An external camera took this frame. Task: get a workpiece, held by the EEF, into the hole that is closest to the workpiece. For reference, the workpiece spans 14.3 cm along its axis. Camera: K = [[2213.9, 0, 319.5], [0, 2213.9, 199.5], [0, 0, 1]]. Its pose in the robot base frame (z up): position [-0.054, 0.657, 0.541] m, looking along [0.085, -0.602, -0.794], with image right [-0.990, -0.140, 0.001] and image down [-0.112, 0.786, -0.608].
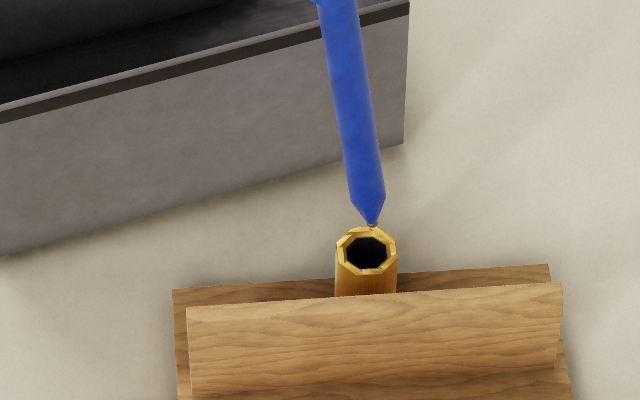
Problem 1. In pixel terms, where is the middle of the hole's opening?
x=366, y=250
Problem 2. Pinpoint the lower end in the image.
x=373, y=225
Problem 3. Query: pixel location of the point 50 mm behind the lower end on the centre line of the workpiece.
x=354, y=112
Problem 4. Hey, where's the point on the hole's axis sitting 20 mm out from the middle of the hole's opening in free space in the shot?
x=368, y=207
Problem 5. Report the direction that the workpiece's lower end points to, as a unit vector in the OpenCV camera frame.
[0.12, 0.61, 0.78]
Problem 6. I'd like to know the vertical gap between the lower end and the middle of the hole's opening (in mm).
3.0 mm
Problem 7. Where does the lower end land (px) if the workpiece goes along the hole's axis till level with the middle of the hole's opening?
x=372, y=231
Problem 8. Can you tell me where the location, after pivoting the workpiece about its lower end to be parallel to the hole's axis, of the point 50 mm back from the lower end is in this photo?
x=376, y=112
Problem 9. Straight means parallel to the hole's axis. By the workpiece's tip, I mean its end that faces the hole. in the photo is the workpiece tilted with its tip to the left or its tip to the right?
right
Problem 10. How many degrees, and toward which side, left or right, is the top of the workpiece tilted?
7 degrees, left
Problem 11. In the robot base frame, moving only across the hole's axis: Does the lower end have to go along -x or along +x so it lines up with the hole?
+x
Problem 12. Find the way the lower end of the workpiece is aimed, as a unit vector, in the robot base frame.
[-0.12, -0.01, -0.99]
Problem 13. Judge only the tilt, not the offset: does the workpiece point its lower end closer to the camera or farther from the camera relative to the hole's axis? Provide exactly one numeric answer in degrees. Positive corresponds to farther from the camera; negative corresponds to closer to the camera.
0
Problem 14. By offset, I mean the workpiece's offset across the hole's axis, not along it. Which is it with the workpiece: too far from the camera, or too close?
Too far from the camera, 6.7 mm.
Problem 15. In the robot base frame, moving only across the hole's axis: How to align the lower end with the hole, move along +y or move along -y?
+y
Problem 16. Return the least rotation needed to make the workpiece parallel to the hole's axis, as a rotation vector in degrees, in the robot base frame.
[0, -7, 0]
